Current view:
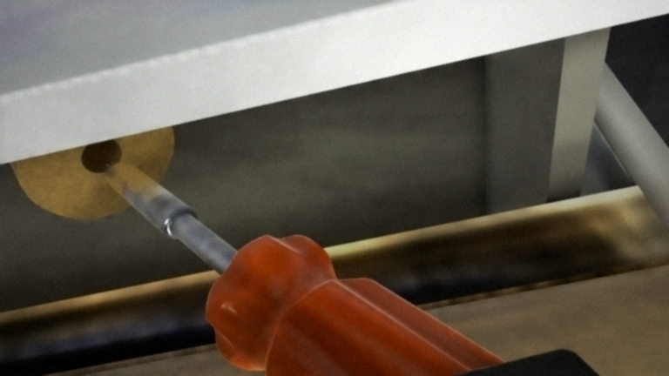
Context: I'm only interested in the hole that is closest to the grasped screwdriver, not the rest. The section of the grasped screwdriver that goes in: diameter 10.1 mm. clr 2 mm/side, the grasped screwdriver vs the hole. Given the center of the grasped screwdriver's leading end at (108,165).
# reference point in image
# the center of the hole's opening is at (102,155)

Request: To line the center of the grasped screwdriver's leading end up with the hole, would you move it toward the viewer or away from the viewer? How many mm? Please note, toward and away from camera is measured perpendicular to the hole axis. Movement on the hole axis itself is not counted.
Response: 0 mm

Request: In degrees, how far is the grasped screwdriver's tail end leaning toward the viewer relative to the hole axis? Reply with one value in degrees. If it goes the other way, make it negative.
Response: 13
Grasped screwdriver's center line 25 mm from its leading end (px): (134,185)
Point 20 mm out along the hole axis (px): (122,184)
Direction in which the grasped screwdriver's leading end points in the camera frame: [-0.62, -0.30, 0.72]
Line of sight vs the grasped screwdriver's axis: 24 degrees
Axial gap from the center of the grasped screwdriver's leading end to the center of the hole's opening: 6 mm
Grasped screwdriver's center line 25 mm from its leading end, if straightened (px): (135,203)
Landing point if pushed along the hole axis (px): (103,156)
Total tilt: 15 degrees
